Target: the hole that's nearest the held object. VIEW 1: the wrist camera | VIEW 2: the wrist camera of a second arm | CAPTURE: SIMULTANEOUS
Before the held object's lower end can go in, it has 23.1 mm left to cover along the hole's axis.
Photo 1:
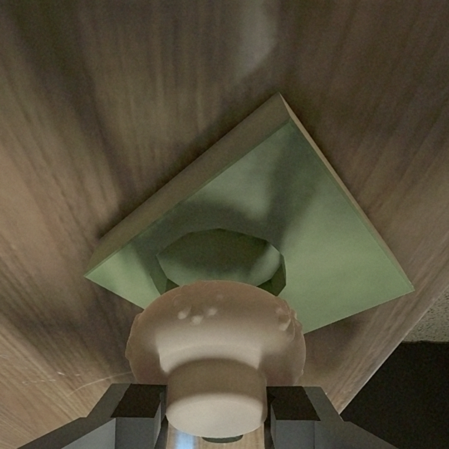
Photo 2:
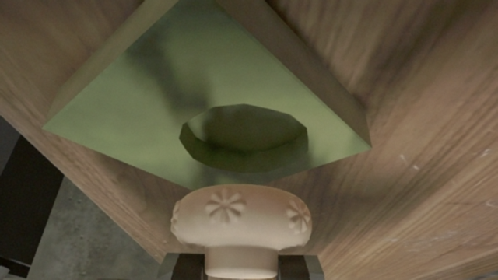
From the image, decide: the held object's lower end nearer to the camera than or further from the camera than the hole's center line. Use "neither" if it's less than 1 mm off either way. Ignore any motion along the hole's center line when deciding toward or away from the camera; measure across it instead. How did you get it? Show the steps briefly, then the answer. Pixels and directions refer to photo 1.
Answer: Photo 1: leading end at (218, 326), hole at (219, 279)
Photo 2: leading end at (243, 201), hole at (244, 144)
Let g be the gap along the axis, d the offset away from photo 1's camera, and s the offset to the right in photo 1
s ≈ -0.3 mm
In photo 1 it looks 14.9 mm out along the axis: 0.78 g + 0.62 d = 14.9
In photo 2 it looks 22.5 mm out along the axis: 0.86 g - 0.52 d + 0.01 s = 22.5
Solving: g = 23.1 mm, d = -5.0 mm
So: nearer
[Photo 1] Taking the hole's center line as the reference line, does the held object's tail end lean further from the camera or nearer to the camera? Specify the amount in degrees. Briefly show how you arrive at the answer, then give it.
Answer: If it were straight, the held object would be seen about 60° from end-on
It's seen about 56° from end-on
Its tail end leans 60 - 56 = 4° nearer to the camera, so its leading end points further from the camera
So: 4° nearer
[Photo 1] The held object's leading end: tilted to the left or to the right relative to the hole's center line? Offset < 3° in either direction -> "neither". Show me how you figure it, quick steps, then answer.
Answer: Leading end at (218, 326)
20 mm back along its center line: (217, 390)
If it were straight, that would be at (217, 393)
The difference has a component of 0.2 px to the left
At about 3.69 px/mm, that's 0.2 / 3.69 = 0.1 mm
Its tail end leans asin(0.1 / 20) = 0° that way
So: neither
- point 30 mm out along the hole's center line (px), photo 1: (218, 354)
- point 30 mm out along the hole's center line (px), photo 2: (241, 214)
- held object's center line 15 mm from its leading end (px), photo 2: (242, 241)
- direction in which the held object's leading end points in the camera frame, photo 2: [0.03, -0.89, 0.46]
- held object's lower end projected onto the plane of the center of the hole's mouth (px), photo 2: (245, 150)
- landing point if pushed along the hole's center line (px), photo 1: (218, 271)
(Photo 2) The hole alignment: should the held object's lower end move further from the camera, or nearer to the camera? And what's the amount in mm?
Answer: 5.2 mm nearer
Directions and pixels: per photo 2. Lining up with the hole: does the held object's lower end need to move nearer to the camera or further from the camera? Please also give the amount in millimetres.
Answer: 5.2 mm nearer
